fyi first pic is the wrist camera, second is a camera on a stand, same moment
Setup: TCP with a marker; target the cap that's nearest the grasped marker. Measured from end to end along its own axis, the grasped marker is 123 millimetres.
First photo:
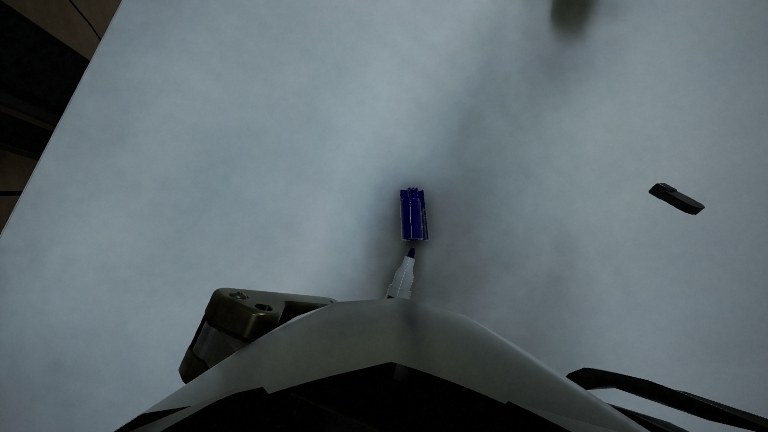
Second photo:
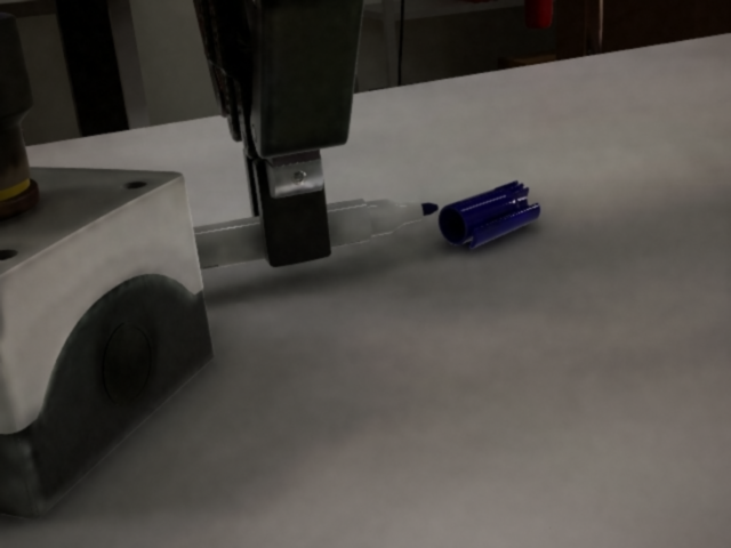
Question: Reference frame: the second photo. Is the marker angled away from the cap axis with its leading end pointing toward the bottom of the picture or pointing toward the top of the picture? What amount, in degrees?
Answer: 9° down
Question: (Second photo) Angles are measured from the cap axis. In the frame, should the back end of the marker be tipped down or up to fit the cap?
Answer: down
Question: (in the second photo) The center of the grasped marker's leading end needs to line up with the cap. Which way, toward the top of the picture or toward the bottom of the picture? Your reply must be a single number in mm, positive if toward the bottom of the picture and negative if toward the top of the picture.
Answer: +8.1
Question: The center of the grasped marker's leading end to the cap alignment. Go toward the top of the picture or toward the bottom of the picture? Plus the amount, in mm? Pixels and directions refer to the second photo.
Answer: 8.1 mm down
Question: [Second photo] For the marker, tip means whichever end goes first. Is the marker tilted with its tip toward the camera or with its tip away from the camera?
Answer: It's tilted 19° with its tip toward the camera.
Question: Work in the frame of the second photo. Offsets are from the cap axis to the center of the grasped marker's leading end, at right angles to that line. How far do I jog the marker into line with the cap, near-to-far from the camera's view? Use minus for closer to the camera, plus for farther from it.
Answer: +3.1 mm
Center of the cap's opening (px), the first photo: [412, 239]
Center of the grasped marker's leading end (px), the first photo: [413, 247]
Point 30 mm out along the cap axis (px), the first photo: [415, 282]
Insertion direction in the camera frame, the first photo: [-0.04, -0.98, 0.19]
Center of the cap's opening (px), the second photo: [452, 225]
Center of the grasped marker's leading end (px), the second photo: [438, 207]
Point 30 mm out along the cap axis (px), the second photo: [392, 247]
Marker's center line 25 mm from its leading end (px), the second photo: [373, 218]
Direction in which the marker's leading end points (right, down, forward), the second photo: [0.94, -0.18, 0.28]
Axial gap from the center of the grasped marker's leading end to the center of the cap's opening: 6.1 mm
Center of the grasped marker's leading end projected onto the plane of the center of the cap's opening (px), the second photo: [450, 202]
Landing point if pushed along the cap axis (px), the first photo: [412, 238]
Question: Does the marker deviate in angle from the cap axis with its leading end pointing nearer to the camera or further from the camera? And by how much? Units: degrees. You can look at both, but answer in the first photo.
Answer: 3° further
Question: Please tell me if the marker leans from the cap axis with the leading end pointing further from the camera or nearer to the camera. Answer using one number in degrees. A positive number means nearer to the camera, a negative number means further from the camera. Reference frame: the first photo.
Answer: -3
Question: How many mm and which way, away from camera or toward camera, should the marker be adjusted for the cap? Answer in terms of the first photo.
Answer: 8.7 mm away from the camera.
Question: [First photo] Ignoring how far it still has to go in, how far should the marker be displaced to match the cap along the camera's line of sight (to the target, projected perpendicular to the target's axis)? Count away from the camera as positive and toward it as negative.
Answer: +8.7 mm
